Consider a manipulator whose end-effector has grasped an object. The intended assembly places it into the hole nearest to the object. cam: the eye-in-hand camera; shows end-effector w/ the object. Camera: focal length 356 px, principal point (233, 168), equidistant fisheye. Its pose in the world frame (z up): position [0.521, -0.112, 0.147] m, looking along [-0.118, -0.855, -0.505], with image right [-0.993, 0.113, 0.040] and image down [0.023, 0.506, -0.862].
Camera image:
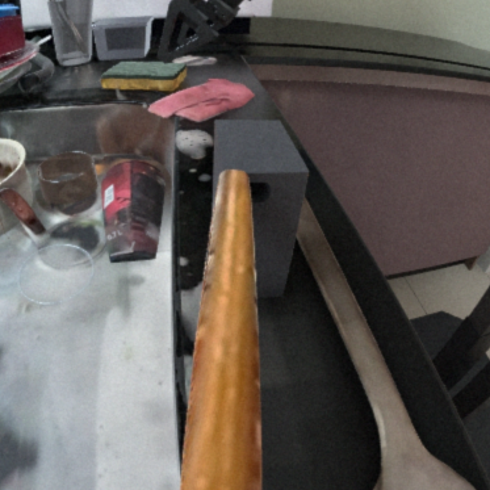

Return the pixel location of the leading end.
(233, 178)
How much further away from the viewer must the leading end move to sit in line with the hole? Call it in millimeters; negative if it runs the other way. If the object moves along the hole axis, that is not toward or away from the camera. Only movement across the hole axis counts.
11.9
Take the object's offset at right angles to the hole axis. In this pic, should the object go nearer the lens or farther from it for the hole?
Farther
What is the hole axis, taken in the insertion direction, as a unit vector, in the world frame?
[0.00, -1.00, 0.00]
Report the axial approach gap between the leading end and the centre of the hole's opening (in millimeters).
4.6
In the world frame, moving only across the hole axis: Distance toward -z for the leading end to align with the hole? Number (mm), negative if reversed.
10.1
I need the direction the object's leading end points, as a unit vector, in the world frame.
[-0.13, -0.99, 0.09]
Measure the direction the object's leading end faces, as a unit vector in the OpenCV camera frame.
[0.02, -0.58, 0.82]
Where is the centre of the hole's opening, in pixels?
(252, 192)
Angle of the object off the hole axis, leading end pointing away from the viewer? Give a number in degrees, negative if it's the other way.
-3
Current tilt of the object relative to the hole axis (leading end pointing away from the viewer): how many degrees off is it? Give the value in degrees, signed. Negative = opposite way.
-3
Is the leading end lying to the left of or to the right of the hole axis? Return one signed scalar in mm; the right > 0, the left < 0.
-5.7
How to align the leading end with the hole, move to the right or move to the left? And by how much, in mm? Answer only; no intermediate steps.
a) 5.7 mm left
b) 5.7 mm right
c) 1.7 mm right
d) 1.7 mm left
b
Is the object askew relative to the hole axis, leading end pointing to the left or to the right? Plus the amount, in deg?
9° right
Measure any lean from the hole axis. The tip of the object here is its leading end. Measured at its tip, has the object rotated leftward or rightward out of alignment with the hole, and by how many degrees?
Rightward, 9°
